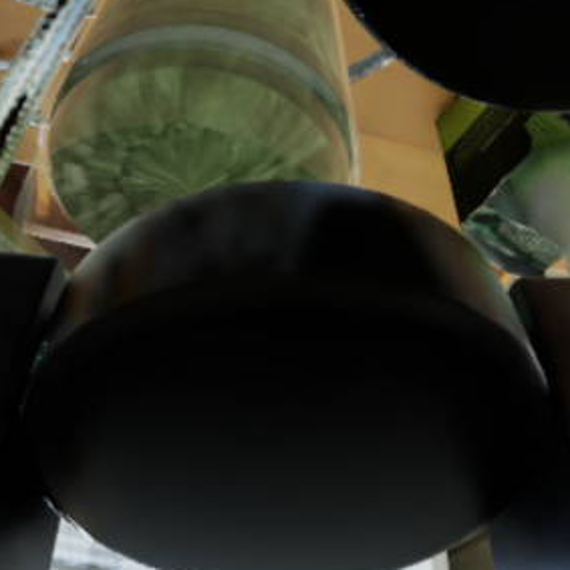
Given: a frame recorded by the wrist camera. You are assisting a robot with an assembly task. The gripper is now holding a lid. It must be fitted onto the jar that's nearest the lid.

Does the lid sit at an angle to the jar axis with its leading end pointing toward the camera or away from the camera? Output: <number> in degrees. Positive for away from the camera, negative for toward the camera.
14

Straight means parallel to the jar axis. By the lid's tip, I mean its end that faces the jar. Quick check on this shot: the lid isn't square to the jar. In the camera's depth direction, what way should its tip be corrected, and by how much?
Toward the camera, 14°

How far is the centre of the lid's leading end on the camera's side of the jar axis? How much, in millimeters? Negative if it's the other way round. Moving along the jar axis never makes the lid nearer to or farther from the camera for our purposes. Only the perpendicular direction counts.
1.4

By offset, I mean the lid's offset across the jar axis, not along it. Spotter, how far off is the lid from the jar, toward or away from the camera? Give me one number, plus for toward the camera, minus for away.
+1.4 mm

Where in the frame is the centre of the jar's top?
[193, 191]

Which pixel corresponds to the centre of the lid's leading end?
[283, 383]

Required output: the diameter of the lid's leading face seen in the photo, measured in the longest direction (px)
463 px

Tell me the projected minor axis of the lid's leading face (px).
324 px

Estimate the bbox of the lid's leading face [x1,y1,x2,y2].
[51, 178, 512, 502]

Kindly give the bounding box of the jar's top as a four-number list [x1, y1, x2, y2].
[52, 66, 340, 282]

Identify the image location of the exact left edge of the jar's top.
[51, 179]

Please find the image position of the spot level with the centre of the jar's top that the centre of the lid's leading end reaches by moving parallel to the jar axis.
[284, 190]

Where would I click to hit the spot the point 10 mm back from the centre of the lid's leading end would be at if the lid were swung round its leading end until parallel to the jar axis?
[282, 480]
